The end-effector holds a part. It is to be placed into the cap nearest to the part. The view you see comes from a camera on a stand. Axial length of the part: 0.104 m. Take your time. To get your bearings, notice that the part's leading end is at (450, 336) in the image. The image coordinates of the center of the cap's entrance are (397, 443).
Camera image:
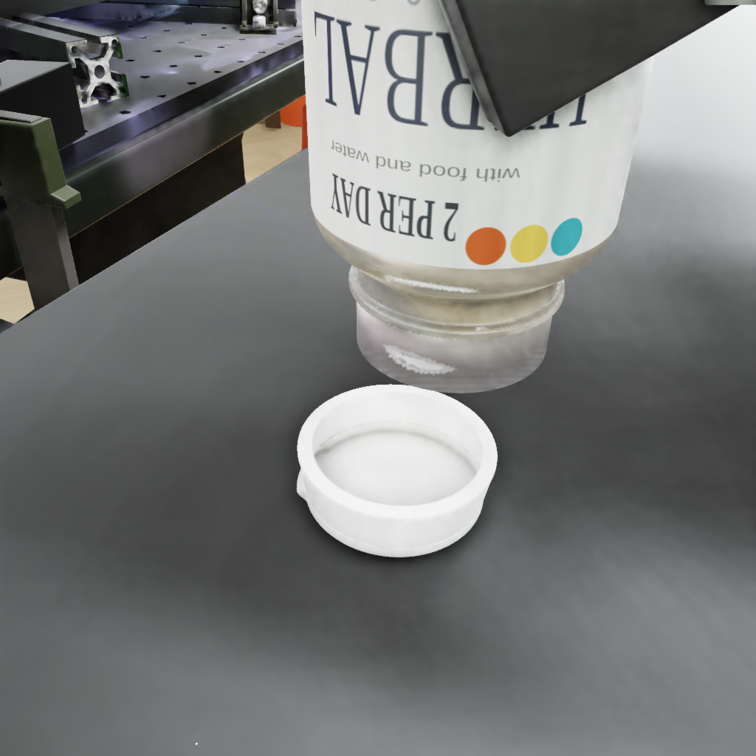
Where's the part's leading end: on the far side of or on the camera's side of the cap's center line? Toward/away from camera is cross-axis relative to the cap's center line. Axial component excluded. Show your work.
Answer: Leading end at (450, 336), cap at (397, 443)
Gap along the axis ≈ 25.7 mm
Pushed straight in, it lands at (438, 440)
Its miss has a component of 7.4 px away from the camera
Scale that way ≈ 3.17 px/mm
Offset = 7.4 / 3.17 = 2.3 mm
Answer: far side
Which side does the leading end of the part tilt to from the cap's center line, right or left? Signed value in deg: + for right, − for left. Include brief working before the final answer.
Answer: Leading end at (450, 336)
30 mm back along its center line: (463, 180)
If it were straight, that would be at (469, 180)
The difference has a component of 5.7 px left
At about 6.19 px/mm, that's 5.7 / 6.19 = 0.9 mm
Its tail end leans asin(0.9 / 30) = 2° that way, so its leading end points right
Answer: 2
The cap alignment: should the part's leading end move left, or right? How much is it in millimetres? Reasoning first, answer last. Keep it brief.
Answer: Leading end at (450, 336), cap at (397, 443)
Gap along the axis ≈ 25.7 mm
Pushed straight in, it lands at (438, 440)
Its miss has a component of 40.4 px right
Scale that way ≈ 4.83 px/mm
Offset = 40.4 / 4.83 = 8.4 mm
Answer: left, 8.4 mm
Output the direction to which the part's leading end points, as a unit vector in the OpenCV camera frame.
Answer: [-0.01, 0.81, 0.59]
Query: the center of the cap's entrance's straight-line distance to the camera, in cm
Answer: 14.7 cm
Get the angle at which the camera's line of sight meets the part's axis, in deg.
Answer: 58 deg
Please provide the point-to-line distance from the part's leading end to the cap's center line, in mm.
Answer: 8.7 mm
